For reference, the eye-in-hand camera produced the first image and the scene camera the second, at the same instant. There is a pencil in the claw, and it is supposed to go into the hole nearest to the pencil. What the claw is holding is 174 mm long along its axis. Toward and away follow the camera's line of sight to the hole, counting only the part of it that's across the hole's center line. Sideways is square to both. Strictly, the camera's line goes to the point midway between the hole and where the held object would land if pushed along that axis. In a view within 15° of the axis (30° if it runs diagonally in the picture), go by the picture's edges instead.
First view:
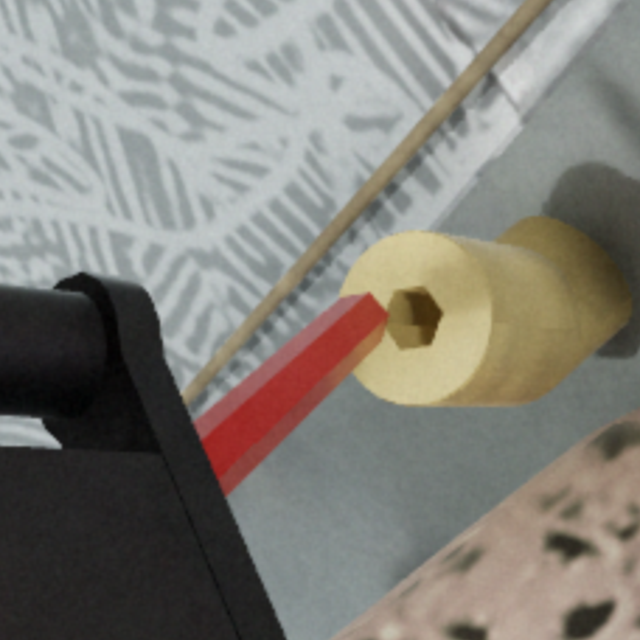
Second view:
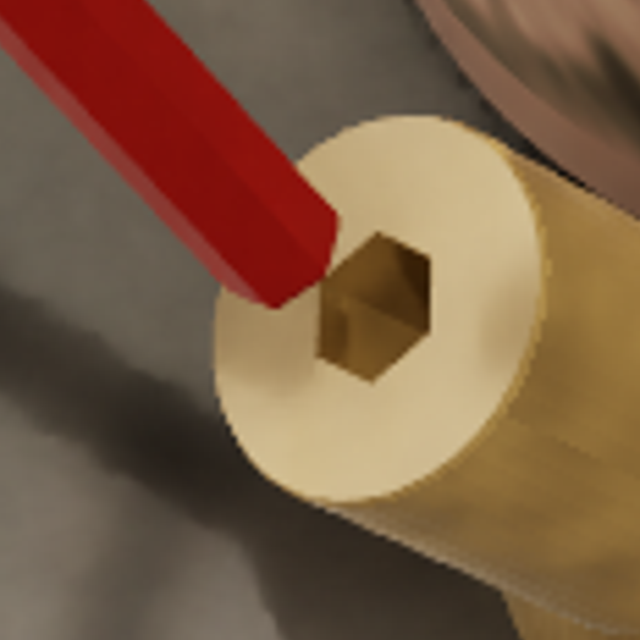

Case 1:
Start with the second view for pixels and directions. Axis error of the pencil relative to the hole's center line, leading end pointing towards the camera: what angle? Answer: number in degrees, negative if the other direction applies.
+11
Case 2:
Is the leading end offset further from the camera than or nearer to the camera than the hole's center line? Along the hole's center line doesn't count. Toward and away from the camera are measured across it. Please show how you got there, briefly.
The second view: leading end at (291, 262), hole at (374, 307)
The first view: leading end at (362, 318), hole at (412, 317)
Let g be the gap along the axis, d the offset away from the second view's camera, and s the offset downward in the second view
s ≈ -0.2 mm
In the second view it looks 5.0 mm out along the axis: 0.64 g + 0.77 d = 5.0
In the first view it looks 6.1 mm out along the axis: 0.45 g - 0.87 d + 0.18 s = 6.1
Solving: g = 10.0 mm, d = -1.9 mm
Answer: nearer
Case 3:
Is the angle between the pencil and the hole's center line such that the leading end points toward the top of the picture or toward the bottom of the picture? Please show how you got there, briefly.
Leading end at (291, 262)
20 mm back along its center line: (79, 29)
If it were straight, that would be at (62, 148)
The difference has a component of 114.0 px toward the top of the picture
At about 19.39 px/mm, that's 114.0 / 19.39 = 5.9 mm
Its rear end leans asin(5.9 / 20) = 17° that way, so its leading end points toward the bottom of the picture
Answer: down
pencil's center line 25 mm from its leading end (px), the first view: (306, 369)
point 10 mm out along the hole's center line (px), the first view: (375, 314)
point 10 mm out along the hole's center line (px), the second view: (266, 254)
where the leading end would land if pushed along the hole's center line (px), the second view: (398, 315)
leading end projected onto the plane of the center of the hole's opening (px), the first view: (399, 321)
